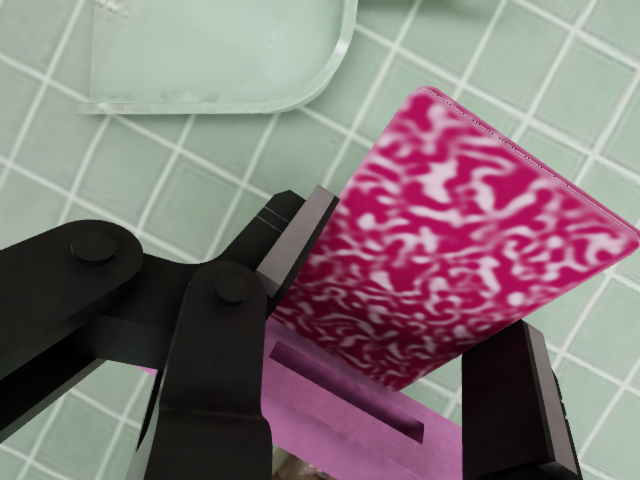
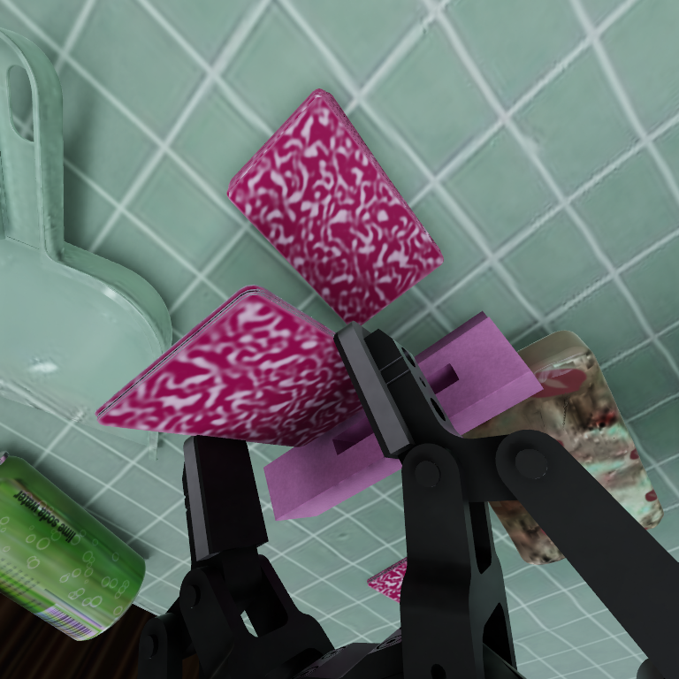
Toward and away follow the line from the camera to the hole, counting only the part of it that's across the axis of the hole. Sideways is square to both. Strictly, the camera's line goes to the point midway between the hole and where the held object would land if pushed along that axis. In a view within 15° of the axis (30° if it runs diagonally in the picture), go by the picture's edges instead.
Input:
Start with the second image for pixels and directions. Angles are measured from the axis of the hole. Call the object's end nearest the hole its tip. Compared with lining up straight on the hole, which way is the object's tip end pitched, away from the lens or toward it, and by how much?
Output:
Away from the lens, 4°
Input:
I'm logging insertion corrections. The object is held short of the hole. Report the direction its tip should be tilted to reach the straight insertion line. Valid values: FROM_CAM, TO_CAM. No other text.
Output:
TO_CAM
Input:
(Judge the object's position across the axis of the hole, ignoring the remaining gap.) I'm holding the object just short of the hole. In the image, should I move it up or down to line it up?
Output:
up
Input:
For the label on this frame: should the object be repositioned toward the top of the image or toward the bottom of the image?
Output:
Top
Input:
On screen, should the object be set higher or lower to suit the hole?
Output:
higher
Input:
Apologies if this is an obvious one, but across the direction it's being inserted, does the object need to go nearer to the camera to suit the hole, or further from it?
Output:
nearer
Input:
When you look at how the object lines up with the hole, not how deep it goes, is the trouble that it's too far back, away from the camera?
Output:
Yes
